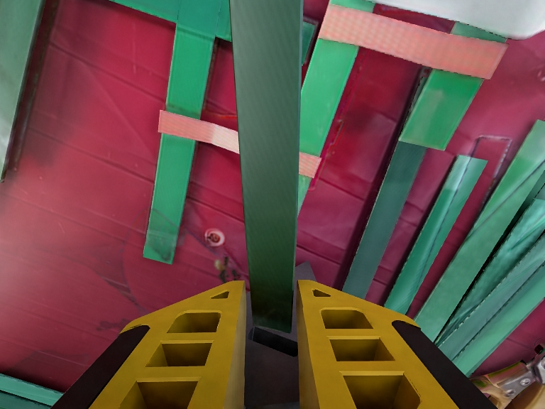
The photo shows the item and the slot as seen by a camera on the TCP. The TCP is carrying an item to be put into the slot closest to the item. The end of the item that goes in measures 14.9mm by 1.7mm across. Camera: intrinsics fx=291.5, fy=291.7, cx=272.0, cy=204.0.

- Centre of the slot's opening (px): (273, 341)
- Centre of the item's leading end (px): (271, 328)
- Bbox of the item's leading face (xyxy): [252, 321, 291, 336]
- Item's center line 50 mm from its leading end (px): (264, 203)
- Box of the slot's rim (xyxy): [247, 326, 300, 356]
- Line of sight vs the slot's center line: 43°
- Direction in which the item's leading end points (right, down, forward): [0.04, 0.87, 0.50]
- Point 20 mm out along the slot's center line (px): (281, 299)
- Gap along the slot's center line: 11.7 mm
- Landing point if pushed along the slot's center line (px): (267, 352)
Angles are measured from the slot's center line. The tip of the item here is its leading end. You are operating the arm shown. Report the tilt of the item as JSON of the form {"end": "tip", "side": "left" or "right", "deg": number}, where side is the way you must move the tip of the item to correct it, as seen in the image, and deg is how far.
{"end": "tip", "side": "left", "deg": 9}
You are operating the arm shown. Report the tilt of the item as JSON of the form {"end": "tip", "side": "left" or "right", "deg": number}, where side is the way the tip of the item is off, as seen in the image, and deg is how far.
{"end": "tip", "side": "right", "deg": 9}
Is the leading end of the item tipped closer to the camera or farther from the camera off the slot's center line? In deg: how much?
Farther, 8°
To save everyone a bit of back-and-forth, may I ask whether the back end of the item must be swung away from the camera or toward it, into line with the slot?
Away
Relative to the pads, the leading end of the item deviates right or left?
Right
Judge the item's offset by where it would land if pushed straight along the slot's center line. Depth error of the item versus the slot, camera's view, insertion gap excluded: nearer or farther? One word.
nearer
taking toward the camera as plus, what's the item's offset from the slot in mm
+5.8 mm
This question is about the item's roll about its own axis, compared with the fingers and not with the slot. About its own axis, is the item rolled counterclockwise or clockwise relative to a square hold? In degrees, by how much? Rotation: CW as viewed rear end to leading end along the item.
Clockwise, 20°
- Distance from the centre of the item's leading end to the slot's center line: 6.0 mm
